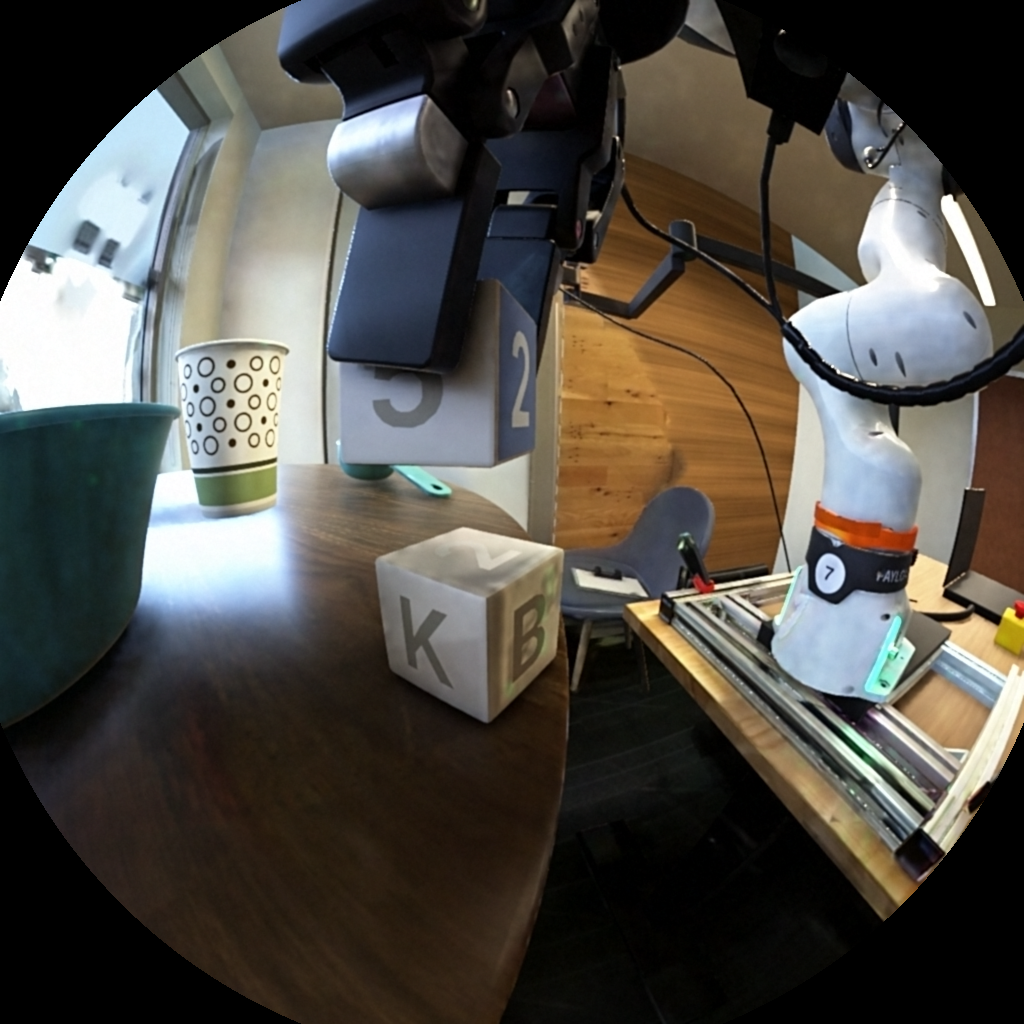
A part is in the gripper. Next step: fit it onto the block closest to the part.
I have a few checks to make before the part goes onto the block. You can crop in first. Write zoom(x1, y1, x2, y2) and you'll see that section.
zoom(240, 250, 600, 610)
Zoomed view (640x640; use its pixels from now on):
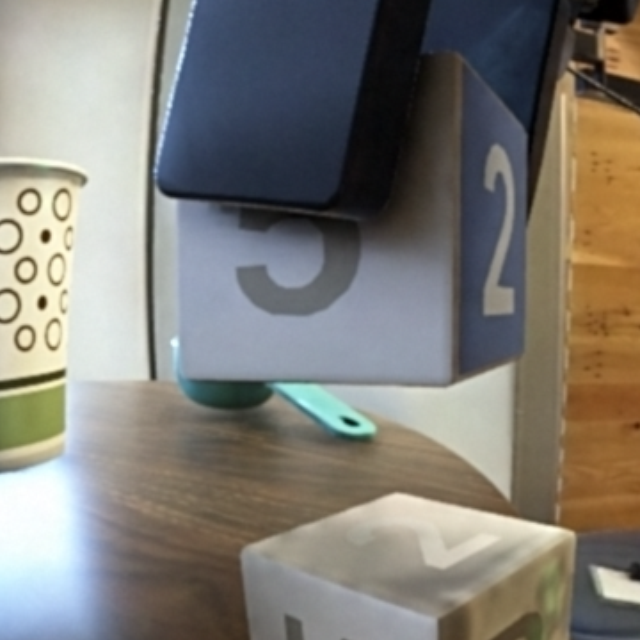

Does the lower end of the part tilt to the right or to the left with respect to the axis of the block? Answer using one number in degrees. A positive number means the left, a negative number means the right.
0

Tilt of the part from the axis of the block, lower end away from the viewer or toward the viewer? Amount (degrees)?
0°

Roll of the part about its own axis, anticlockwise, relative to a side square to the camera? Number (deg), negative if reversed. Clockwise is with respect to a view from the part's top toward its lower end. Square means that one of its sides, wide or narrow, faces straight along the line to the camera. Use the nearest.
-25

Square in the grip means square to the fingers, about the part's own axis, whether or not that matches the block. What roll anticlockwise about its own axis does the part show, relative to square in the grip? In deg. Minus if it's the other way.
6

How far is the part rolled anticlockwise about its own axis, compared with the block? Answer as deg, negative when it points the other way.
18

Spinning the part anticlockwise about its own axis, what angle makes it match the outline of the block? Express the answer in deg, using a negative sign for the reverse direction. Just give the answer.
-18

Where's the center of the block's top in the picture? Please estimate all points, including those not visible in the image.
(412, 538)

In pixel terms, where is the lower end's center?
(366, 368)

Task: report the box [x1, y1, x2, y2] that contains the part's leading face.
[174, 356, 526, 390]

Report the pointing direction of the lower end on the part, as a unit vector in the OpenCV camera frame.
[-0.01, 0.97, 0.24]

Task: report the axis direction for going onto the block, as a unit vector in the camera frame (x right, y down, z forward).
[-0.02, 0.97, 0.25]

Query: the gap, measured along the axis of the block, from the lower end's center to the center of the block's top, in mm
20.1 mm

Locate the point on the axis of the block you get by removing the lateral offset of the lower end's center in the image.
(411, 367)

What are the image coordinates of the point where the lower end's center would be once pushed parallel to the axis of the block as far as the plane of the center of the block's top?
(370, 541)
